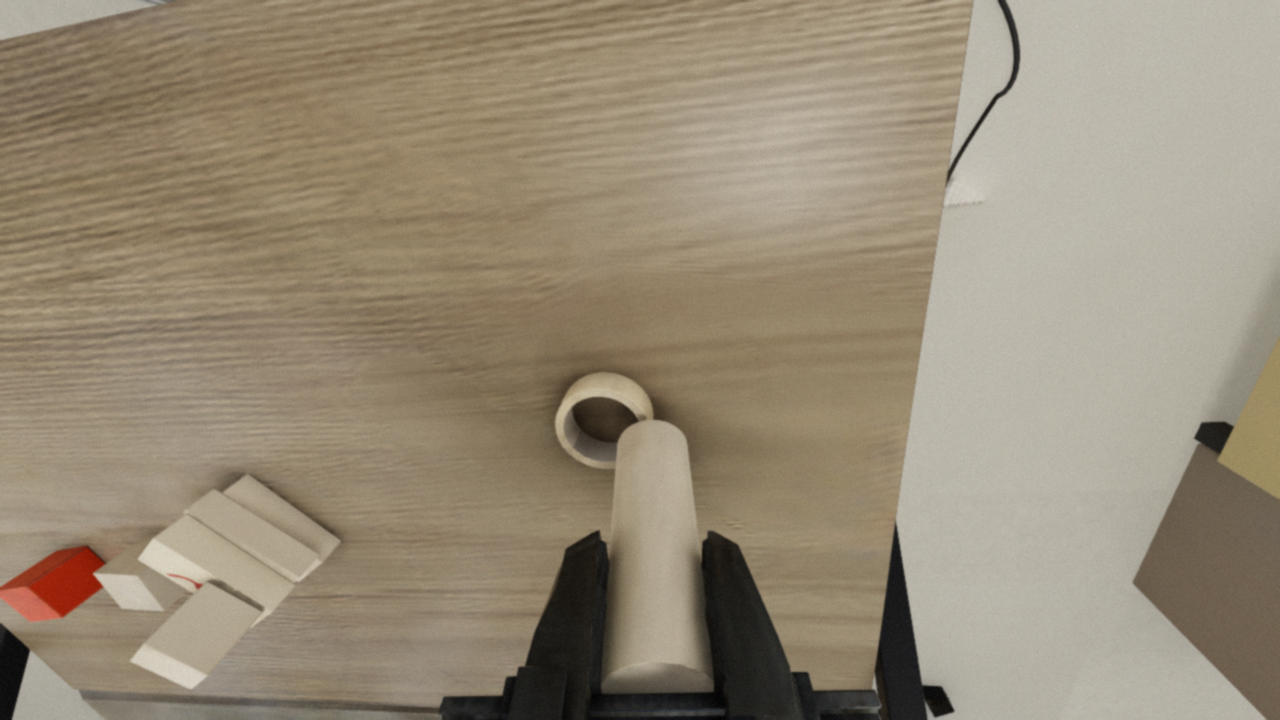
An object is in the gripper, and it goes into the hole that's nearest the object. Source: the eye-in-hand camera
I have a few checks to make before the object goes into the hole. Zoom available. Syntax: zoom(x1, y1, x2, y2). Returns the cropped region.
zoom(490, 250, 900, 660)
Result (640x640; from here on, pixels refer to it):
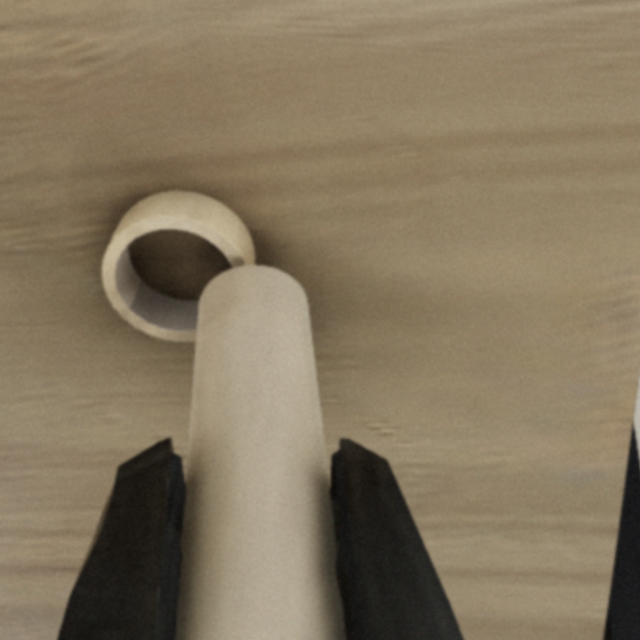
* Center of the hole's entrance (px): x=175, y=282
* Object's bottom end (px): x=253, y=307
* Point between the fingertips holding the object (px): x=256, y=472
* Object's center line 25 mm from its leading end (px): x=254, y=378
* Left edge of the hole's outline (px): x=115, y=268
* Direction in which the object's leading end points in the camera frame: [0.01, -0.51, 0.86]
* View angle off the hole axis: 36°
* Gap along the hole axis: 3 mm
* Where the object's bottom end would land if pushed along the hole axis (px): x=254, y=302
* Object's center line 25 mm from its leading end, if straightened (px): x=244, y=372
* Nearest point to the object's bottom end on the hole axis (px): x=173, y=287
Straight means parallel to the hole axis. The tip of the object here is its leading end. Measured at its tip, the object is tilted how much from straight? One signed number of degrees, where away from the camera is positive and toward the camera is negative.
-3°
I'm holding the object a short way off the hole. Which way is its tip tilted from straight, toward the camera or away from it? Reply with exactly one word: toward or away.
toward
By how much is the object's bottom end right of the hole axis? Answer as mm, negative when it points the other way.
22
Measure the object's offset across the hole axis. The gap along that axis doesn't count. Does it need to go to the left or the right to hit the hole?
left
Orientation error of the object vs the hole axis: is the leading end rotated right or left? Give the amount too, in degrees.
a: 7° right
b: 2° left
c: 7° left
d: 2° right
c
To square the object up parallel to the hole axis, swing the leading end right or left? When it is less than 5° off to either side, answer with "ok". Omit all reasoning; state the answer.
Right
